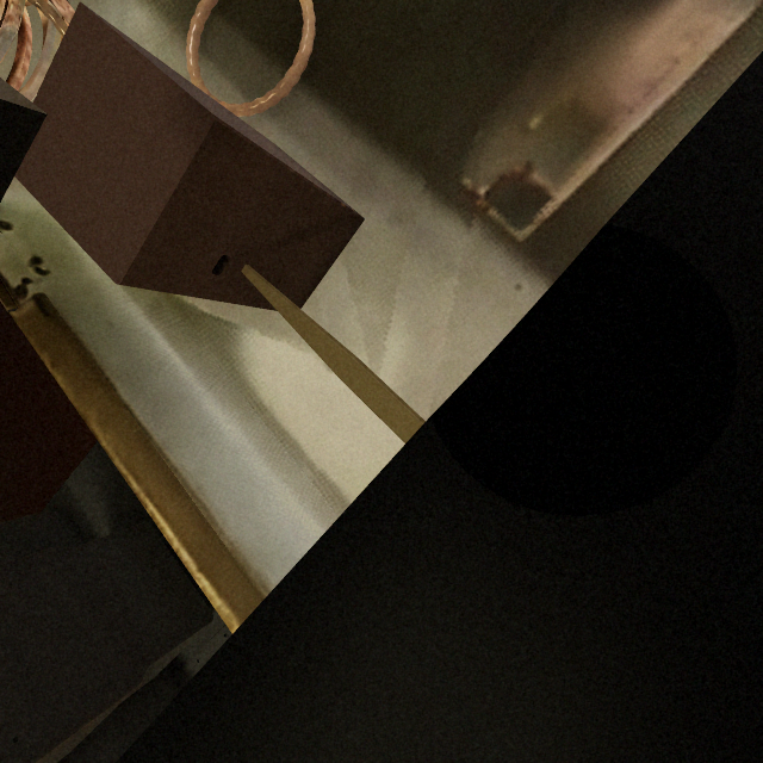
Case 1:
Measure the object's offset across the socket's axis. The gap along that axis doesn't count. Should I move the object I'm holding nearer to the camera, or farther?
I should move it nearer.

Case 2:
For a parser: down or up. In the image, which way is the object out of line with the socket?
up

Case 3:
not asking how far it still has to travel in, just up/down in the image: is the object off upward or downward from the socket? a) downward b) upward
b
